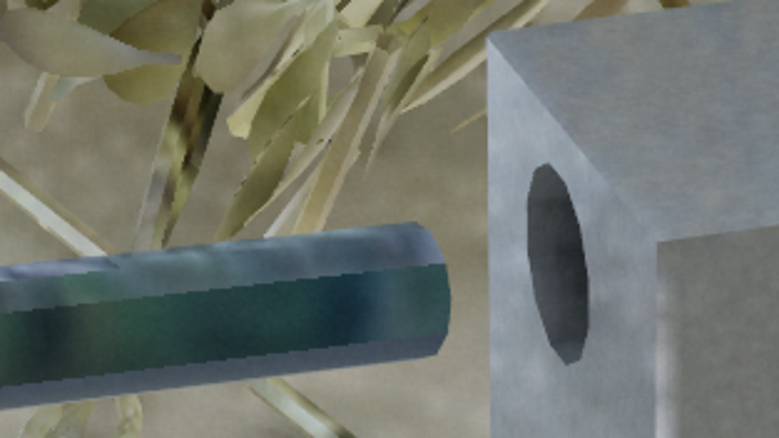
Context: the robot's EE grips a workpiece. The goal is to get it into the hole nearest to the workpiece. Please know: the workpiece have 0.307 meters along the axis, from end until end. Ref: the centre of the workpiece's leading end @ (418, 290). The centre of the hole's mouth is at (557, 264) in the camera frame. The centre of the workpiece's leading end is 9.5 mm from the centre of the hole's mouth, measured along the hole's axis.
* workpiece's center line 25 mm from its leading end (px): (114, 325)
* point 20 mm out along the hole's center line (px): (297, 300)
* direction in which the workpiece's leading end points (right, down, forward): [0.87, -0.12, 0.48]
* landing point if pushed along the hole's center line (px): (540, 273)
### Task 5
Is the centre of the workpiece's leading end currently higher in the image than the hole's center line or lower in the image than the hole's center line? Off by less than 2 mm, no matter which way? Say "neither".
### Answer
neither
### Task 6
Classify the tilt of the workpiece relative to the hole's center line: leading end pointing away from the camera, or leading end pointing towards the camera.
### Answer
away
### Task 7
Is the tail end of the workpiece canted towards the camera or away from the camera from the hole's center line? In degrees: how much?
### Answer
towards, 12.9°
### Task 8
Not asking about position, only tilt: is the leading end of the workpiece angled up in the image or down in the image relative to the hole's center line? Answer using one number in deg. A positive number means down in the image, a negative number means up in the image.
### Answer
1.2
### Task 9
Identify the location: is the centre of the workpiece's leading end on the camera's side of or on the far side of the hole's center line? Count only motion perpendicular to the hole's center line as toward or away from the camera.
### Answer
far side
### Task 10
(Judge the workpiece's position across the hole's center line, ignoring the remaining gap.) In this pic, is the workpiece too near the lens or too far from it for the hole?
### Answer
Too far
